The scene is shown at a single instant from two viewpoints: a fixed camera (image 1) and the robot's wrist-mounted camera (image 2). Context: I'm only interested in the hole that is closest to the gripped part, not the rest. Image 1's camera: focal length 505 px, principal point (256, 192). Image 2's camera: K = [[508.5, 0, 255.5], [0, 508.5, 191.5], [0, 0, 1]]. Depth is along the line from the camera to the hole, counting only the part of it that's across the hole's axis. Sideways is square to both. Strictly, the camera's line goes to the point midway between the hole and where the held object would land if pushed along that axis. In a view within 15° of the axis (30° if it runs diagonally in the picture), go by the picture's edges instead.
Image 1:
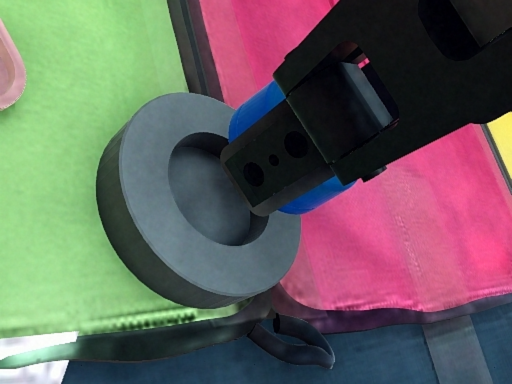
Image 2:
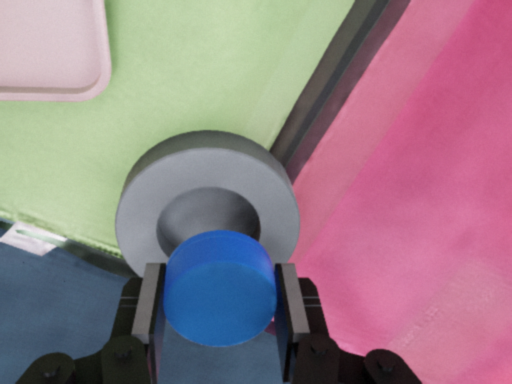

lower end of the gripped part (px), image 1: (277, 157)
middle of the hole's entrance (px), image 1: (222, 187)
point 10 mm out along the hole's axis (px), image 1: (239, 175)
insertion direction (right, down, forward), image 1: [-0.63, 0.40, 0.67]
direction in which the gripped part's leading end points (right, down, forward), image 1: [-0.62, 0.40, 0.67]
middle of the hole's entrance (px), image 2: (209, 231)
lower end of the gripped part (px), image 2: (220, 272)
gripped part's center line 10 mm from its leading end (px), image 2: (220, 290)
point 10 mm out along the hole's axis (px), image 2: (209, 246)
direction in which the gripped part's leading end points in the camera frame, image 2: [-0.08, -0.50, 0.86]
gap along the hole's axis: 24.2 mm
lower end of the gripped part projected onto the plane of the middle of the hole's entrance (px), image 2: (218, 235)
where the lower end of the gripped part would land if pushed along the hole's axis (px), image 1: (232, 188)

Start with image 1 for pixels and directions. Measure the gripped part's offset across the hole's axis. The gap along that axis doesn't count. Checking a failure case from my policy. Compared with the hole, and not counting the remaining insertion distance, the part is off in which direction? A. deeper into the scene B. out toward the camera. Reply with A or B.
A

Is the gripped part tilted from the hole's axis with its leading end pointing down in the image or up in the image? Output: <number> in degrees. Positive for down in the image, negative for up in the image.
0

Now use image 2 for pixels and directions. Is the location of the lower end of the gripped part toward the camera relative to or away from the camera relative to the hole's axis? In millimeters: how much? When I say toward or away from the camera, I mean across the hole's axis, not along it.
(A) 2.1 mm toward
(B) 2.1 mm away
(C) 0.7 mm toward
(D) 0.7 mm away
B
